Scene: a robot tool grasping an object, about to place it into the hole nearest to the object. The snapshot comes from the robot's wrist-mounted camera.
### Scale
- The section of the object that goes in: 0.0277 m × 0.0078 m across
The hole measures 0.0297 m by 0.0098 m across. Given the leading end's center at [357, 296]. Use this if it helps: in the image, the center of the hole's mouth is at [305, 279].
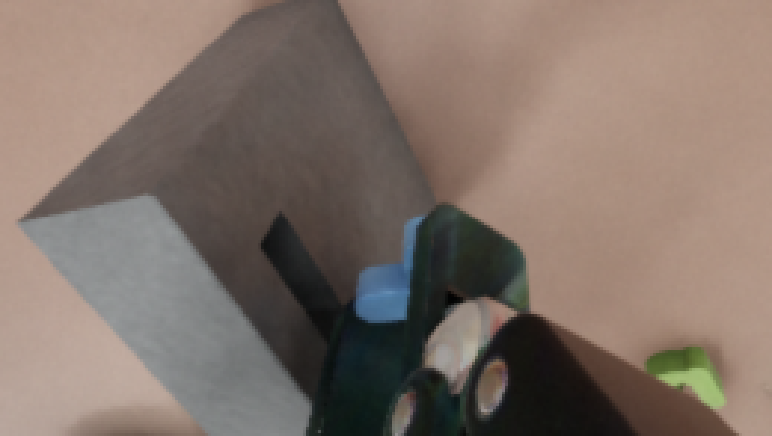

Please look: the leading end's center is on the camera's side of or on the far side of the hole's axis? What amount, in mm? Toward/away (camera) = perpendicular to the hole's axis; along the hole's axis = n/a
5.0 mm to the far side

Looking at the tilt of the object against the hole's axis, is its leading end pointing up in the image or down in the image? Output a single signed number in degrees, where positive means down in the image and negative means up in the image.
0.7

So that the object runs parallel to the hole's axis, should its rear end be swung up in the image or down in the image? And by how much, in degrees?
0.7 degrees down

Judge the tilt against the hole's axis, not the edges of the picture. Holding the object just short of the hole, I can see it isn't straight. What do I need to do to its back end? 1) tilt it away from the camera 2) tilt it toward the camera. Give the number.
2

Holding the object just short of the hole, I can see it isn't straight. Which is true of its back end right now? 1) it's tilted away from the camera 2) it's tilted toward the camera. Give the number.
1
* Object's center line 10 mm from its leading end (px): [405, 289]
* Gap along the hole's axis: 9.0 mm
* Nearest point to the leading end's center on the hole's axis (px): [343, 274]
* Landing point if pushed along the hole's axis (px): [320, 301]
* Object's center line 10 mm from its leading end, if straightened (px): [401, 291]
